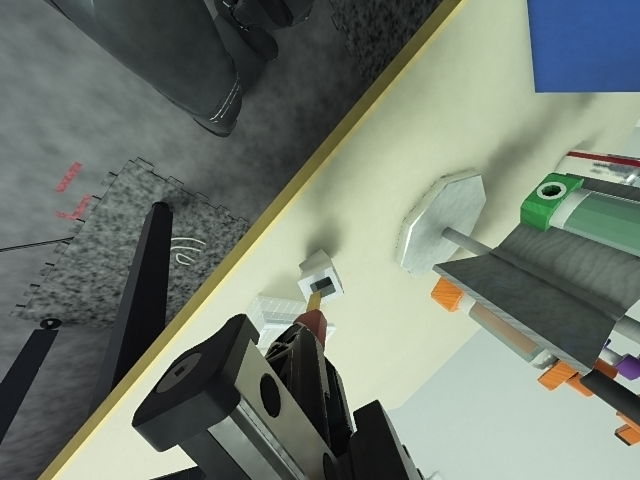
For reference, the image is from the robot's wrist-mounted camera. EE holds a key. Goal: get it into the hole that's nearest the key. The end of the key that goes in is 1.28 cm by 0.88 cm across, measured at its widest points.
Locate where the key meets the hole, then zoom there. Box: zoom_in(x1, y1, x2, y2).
zoom_in(270, 260, 370, 360)
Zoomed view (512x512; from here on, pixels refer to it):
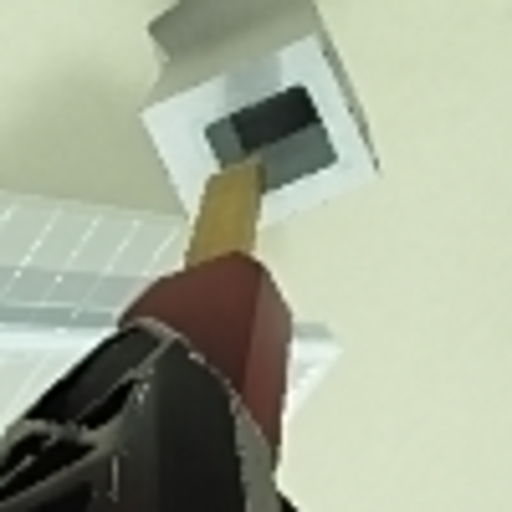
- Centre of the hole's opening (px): (270, 144)
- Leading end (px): (237, 168)
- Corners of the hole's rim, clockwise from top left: (200, 127), (304, 81), (341, 161), (237, 207)
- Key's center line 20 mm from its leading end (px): (220, 249)
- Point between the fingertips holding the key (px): (158, 377)
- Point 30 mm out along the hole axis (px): (265, 207)
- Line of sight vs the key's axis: 32 degrees
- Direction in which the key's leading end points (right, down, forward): [0.10, -0.30, 0.95]

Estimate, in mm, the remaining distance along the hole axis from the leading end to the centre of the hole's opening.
Hard to tell at this size: roughly 1 to 20 mm. A closer look would help.
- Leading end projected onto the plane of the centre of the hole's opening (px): (241, 151)
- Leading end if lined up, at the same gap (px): (269, 161)

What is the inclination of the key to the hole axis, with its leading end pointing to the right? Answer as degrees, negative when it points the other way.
2

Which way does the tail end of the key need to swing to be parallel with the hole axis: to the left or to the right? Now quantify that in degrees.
2 degrees right

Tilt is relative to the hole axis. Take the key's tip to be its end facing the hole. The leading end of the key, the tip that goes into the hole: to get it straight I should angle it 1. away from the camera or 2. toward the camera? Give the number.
1

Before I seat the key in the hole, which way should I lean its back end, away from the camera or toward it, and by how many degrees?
Toward the camera, by 15 degrees.

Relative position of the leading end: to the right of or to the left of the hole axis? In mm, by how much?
4.5 mm left

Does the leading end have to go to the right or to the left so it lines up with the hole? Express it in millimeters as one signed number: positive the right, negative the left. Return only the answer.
4.5

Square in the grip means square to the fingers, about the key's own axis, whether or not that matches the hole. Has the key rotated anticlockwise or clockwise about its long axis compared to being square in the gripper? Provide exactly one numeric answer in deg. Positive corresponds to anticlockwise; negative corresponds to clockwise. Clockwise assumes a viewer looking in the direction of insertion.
-1

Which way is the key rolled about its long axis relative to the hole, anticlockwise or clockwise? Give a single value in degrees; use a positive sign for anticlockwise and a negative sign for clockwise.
1
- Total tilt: 15 degrees
